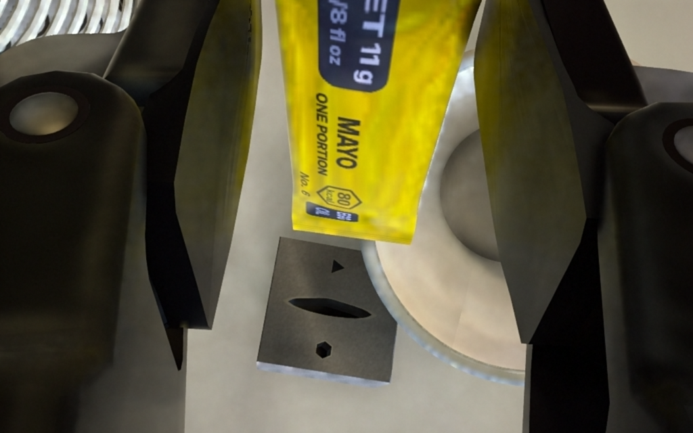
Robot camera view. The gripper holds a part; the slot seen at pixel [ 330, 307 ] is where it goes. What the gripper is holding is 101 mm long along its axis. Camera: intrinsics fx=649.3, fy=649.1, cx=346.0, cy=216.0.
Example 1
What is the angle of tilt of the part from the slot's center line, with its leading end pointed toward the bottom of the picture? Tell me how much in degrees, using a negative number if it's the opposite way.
7

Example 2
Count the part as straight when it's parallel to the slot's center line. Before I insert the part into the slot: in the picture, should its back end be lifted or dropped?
Dropped

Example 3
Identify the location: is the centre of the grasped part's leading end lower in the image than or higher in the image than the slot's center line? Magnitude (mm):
5 mm higher

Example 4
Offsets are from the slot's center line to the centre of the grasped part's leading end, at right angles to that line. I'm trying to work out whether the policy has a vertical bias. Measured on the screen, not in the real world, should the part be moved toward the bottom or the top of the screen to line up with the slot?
Bottom

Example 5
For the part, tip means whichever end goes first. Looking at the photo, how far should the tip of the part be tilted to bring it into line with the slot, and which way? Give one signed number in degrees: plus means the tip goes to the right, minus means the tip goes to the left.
-5°

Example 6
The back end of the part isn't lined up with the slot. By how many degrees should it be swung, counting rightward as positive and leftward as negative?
+5°

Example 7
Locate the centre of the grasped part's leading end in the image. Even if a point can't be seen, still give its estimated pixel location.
[351, 236]

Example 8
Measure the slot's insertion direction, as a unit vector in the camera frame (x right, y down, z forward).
[-0.12, 0.30, 0.95]

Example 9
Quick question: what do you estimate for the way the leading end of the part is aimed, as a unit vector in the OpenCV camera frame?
[-0.03, 0.41, 0.91]

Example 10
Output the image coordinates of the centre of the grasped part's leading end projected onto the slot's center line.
[361, 256]

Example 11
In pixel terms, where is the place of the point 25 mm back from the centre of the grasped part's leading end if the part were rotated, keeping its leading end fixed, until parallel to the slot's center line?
[367, 205]

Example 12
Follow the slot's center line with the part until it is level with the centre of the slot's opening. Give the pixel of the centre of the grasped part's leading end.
[323, 293]
